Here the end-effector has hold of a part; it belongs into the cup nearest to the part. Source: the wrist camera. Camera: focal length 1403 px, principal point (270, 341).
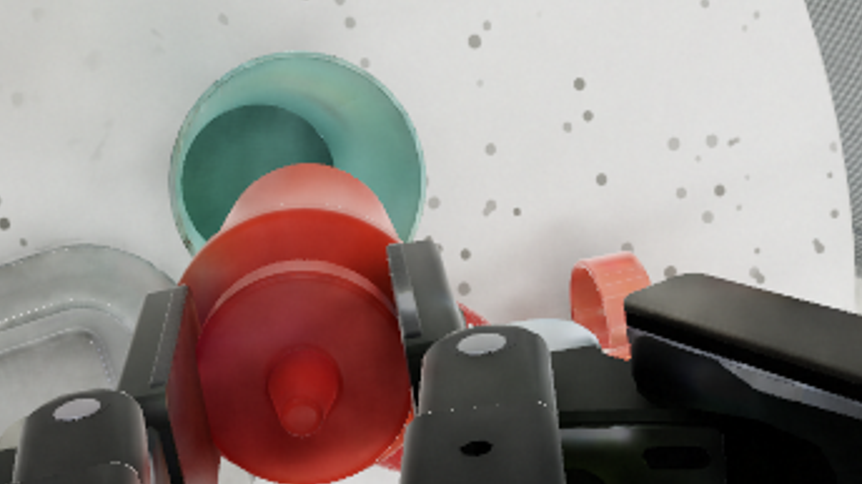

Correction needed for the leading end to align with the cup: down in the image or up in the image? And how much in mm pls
Up, 11.7 mm
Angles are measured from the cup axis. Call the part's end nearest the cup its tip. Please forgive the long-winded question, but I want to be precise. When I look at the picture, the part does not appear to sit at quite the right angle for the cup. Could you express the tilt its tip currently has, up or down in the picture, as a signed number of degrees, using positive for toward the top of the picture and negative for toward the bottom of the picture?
+8°
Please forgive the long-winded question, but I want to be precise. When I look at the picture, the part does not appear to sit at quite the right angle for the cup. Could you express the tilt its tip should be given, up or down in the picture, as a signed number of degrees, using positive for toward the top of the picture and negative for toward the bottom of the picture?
-8°
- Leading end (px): (308, 247)
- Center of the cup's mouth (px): (299, 183)
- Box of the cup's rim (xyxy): [175, 57, 420, 307]
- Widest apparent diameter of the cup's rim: 249 px
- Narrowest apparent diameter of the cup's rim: 243 px
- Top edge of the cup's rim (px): (299, 56)
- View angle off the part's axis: 10 degrees
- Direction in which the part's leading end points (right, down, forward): [0.03, -0.25, 0.97]
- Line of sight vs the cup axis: 8 degrees
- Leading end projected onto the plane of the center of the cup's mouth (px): (305, 246)
